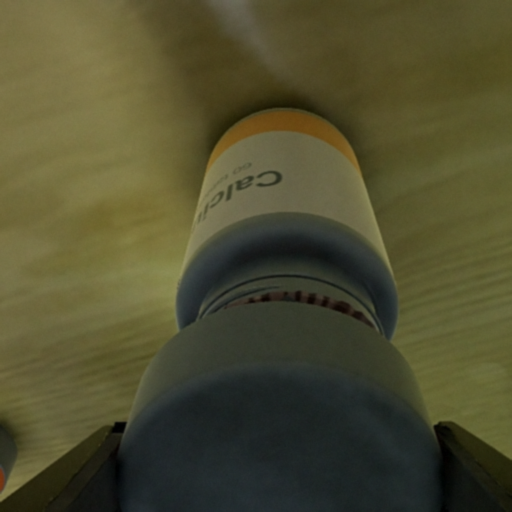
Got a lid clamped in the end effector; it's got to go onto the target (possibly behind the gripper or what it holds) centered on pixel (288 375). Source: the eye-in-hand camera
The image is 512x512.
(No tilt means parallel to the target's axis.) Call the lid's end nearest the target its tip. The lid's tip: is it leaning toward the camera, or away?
away
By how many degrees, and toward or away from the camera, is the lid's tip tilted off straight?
7 degrees, away from the camera.
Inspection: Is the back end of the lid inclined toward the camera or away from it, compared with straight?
The back end is inclined 7° toward the camera.
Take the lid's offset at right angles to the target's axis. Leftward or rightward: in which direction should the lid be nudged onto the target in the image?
Rightward
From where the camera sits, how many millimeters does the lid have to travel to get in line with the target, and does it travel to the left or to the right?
2.1 mm, to the right
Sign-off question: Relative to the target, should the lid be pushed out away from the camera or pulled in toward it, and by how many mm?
Out away from the camera, 1.8 mm
